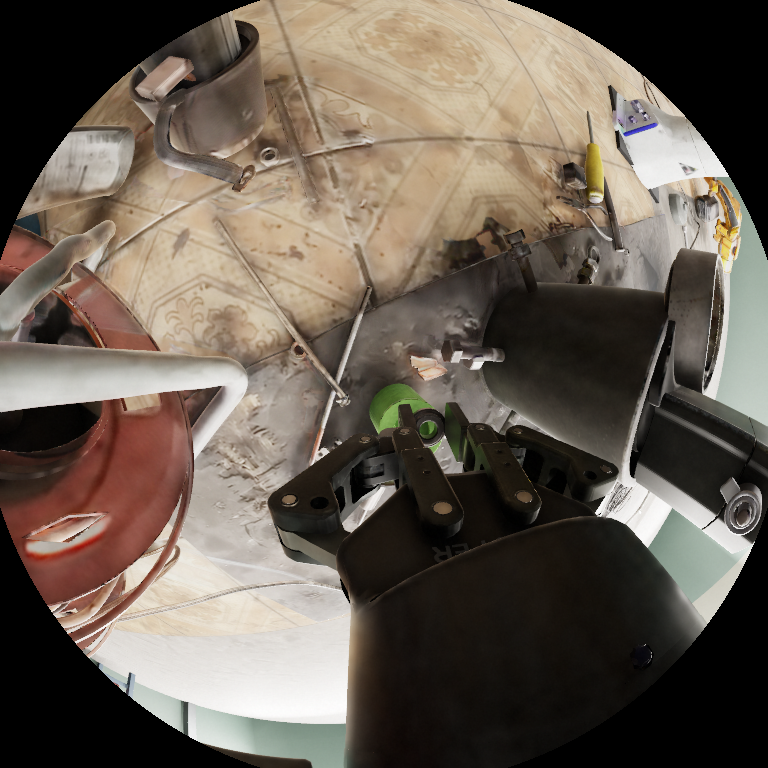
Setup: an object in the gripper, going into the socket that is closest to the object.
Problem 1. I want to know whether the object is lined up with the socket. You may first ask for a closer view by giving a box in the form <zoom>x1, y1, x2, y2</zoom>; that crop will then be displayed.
<zoom>370, 380, 480, 490</zoom>
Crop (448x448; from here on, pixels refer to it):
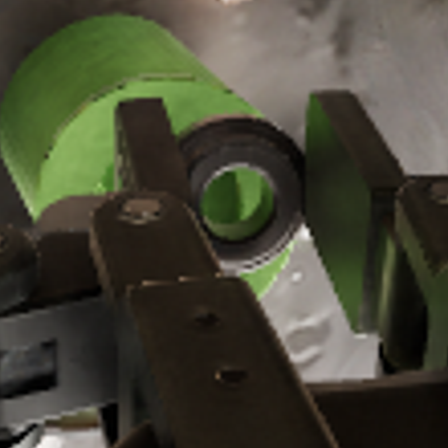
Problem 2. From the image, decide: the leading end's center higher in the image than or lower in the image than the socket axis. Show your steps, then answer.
Leading end at [227, 189], socket at [168, 210]
Gap along the axis ≈ 13.4 mm
Pushed straight in, it lands at [217, 176]
Its miss has a component of 33.1 px toward the top of the picture
Scale that way ≈ 5.76 px/mm
Offset = 33.1 / 5.76 = 5.7 mm
Final answer: Higher
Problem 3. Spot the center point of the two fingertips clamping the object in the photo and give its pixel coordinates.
[232, 152]
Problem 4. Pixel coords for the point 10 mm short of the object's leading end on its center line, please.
[238, 204]
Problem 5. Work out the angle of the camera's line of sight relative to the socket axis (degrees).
11°
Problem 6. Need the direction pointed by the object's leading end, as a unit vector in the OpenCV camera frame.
[-0.02, -0.07, 1.00]
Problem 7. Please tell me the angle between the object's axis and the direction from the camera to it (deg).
16°
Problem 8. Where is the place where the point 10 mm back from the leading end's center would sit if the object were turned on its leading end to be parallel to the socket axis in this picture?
[235, 200]
